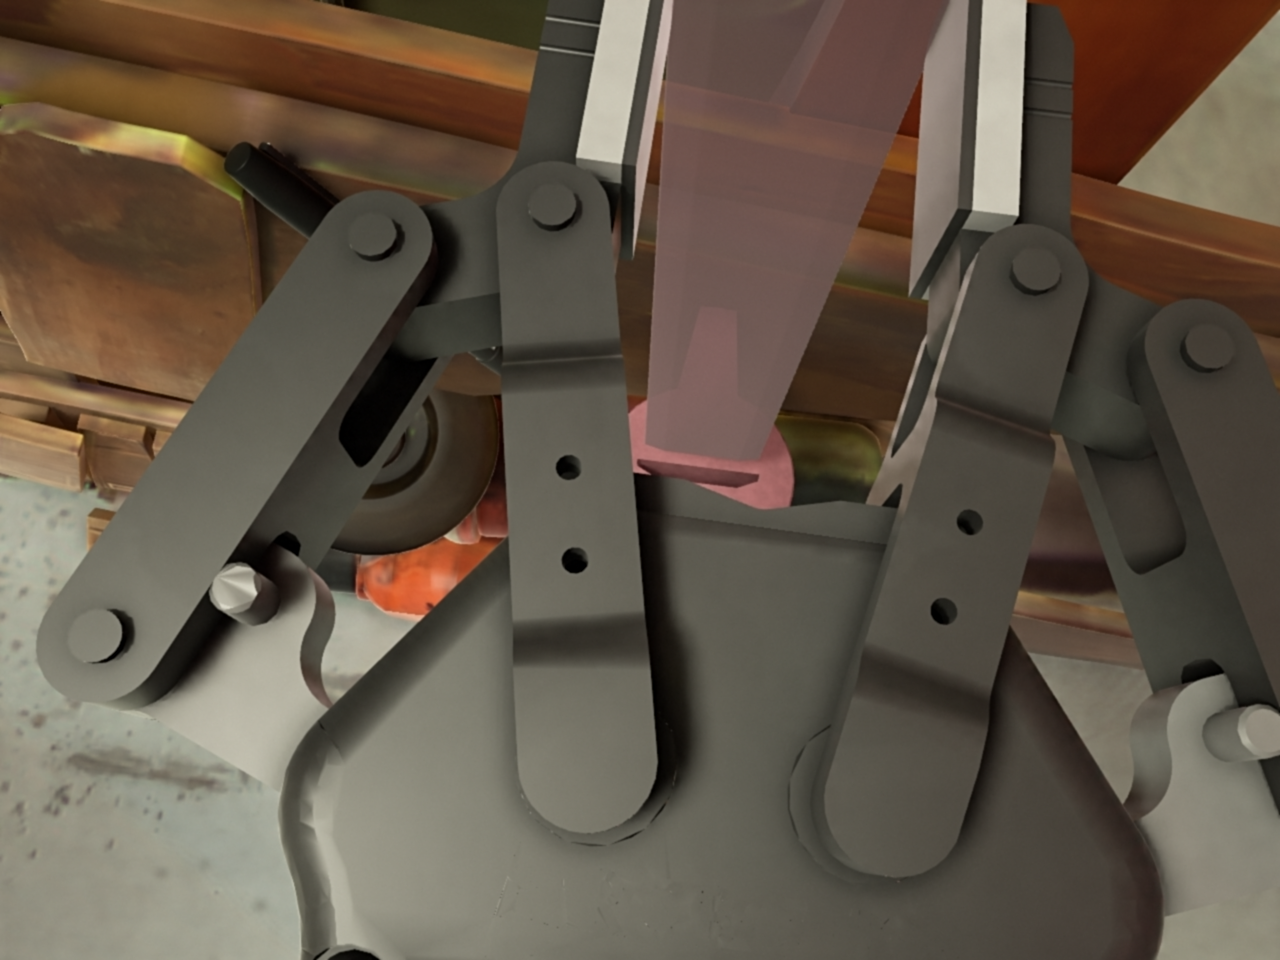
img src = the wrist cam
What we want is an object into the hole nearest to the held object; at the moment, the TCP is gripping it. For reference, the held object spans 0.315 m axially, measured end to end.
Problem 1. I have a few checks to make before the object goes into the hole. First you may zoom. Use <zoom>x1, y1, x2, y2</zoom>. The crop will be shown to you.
<zoom>500, 220, 870, 590</zoom>
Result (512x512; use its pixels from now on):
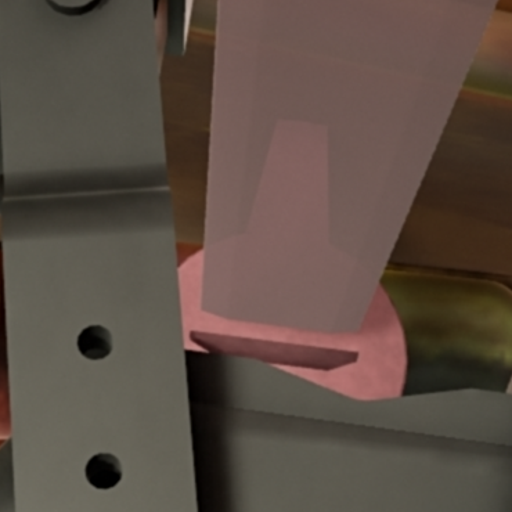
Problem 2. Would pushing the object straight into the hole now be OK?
Not yet. Swing the object's back end 5° to the far side, pivoting on its leading end. Move the object 3.4 mm to the near side. Then guide it straight in.
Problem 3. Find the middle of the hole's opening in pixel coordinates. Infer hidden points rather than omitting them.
(273, 352)
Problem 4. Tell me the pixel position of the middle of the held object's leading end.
(279, 321)
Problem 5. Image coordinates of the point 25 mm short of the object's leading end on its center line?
(286, 289)
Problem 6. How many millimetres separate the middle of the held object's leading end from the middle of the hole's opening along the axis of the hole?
10.8 mm
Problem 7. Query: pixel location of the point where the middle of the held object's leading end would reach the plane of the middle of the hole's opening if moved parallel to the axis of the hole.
(276, 338)
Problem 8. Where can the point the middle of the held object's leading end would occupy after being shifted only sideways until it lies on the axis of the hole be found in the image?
(275, 335)
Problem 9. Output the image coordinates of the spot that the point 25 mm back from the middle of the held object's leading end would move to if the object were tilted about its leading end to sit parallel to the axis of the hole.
(285, 278)
